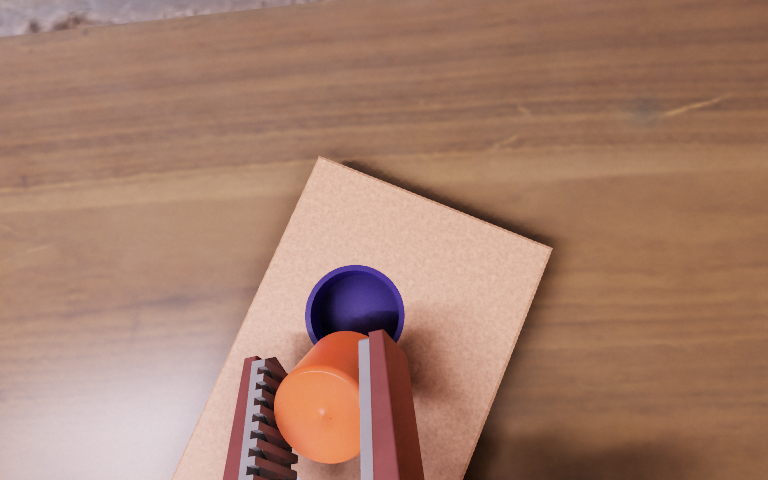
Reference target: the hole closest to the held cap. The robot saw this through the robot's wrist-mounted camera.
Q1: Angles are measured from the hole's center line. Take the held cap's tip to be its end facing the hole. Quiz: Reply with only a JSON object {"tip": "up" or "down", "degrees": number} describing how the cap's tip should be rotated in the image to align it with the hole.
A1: {"tip": "down", "degrees": 18}

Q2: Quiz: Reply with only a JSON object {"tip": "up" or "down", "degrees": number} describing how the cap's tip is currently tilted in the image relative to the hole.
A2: {"tip": "up", "degrees": 18}

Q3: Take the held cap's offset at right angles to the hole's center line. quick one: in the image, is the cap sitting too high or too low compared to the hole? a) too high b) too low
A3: b

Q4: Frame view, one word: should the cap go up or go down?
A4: up

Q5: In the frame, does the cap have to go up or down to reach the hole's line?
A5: It has to go up in the frame.

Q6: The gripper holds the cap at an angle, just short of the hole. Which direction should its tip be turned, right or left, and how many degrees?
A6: Left, 9 degrees

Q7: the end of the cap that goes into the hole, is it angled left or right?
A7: right
